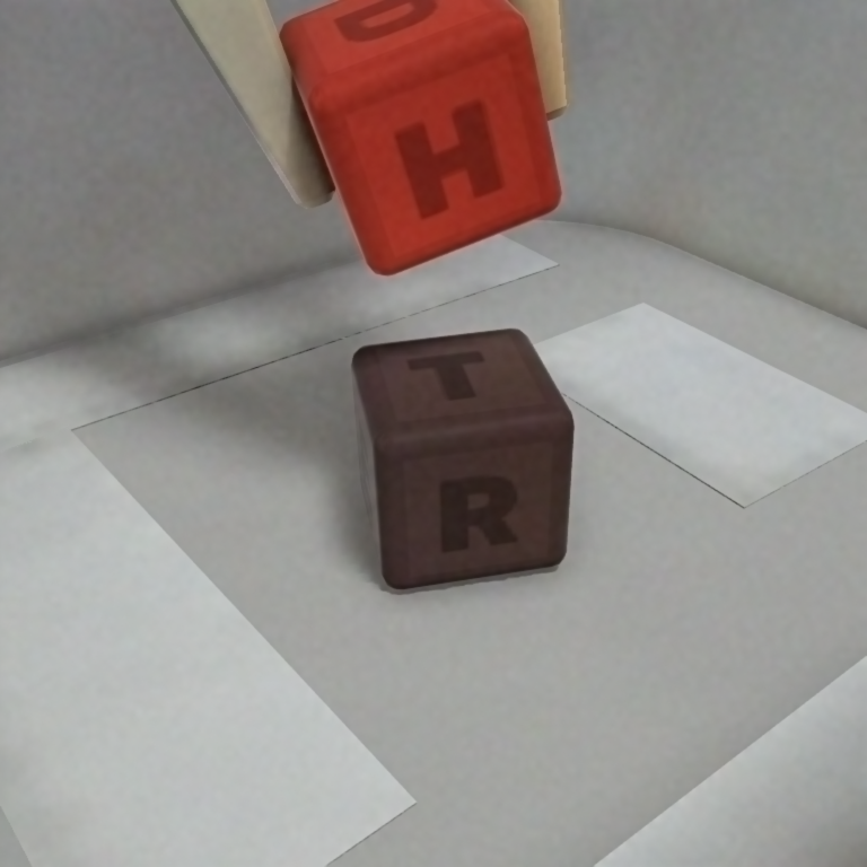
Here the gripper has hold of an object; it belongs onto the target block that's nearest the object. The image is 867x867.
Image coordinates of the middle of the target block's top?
x=456, y=374

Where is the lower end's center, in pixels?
x=446, y=204

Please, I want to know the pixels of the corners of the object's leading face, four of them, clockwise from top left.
x=341, y=196, x=504, y=132, x=566, y=213, x=379, y=286

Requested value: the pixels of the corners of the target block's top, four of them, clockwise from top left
x=353, y=342, x=521, y=322, x=573, y=411, x=379, y=436

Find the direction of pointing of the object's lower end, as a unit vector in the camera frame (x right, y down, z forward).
[0.26, 0.69, 0.67]

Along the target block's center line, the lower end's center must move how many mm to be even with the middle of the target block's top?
24.6 mm

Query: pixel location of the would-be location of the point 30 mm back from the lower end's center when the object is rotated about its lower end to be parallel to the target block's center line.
x=442, y=24

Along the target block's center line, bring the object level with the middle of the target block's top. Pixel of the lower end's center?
x=448, y=328

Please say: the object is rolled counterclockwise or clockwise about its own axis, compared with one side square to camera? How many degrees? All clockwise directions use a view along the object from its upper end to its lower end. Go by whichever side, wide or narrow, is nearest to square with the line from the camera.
Counterclockwise, 7°

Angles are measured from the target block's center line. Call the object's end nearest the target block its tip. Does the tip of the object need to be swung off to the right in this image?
No.

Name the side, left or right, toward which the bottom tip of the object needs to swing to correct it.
left

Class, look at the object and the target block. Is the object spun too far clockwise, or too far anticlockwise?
anticlockwise

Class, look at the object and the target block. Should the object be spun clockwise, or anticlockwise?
clockwise

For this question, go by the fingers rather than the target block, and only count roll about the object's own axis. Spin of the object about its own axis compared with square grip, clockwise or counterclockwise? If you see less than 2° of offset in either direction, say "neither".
neither

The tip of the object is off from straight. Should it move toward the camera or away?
toward

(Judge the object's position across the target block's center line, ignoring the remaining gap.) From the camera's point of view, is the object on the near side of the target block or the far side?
The far side.

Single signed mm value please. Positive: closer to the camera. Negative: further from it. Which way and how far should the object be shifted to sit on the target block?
17.4
